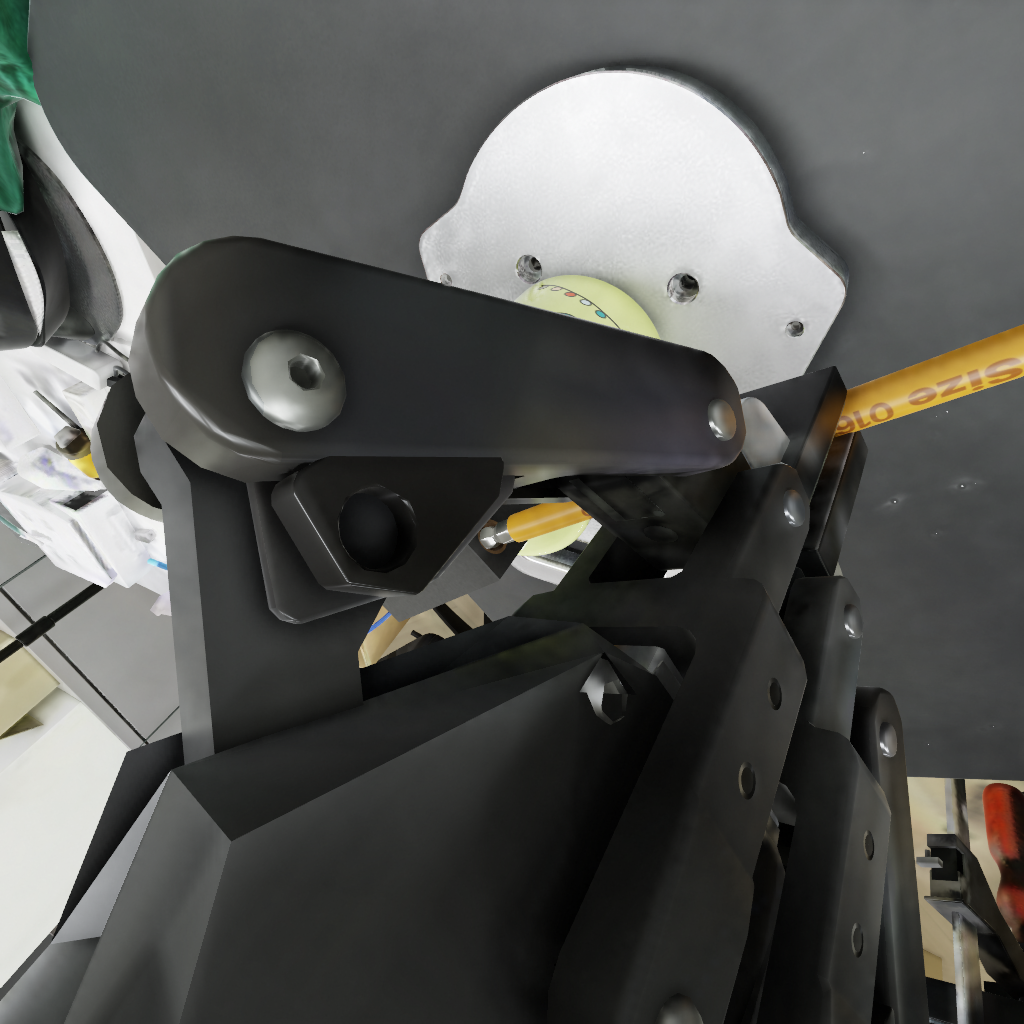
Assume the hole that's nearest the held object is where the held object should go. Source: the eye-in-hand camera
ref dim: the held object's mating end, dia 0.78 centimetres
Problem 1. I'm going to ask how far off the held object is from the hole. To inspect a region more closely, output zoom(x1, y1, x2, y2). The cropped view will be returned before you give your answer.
zoom(390, 460, 530, 600)
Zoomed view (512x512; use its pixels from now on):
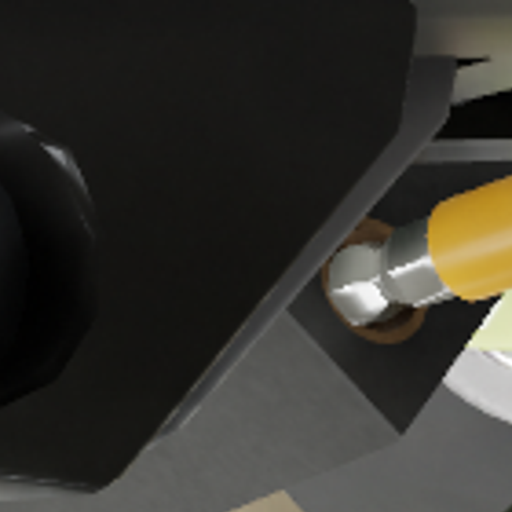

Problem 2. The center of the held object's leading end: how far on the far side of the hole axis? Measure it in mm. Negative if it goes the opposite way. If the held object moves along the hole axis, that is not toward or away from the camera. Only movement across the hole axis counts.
-3.8

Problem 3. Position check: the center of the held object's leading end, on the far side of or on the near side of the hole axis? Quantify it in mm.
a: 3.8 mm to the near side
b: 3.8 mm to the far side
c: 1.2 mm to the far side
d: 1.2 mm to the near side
a

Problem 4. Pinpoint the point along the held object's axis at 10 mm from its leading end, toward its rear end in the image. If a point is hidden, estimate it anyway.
(444, 255)

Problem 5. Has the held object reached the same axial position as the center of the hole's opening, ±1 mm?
yes

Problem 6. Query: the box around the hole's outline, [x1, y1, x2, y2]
[330, 228, 418, 332]

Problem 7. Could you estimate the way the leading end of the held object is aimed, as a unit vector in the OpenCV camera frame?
[-0.74, 0.28, 0.61]

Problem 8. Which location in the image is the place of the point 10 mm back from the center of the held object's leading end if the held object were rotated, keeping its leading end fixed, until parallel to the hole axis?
(425, 249)

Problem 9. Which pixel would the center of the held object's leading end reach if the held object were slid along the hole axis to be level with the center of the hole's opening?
(340, 293)

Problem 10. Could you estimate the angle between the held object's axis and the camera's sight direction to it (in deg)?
49°

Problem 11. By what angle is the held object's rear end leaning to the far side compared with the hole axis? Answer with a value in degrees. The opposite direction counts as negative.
9

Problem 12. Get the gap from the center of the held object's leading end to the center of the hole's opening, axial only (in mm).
0.9 mm

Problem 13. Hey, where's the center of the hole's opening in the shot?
(375, 279)

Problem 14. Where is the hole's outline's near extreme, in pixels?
(337, 299)

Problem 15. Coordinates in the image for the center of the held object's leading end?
(347, 290)

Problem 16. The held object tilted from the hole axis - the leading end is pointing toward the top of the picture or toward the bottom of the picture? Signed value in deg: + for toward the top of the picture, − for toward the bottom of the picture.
6

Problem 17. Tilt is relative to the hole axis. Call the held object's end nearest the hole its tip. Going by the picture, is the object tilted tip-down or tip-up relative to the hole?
tip-up
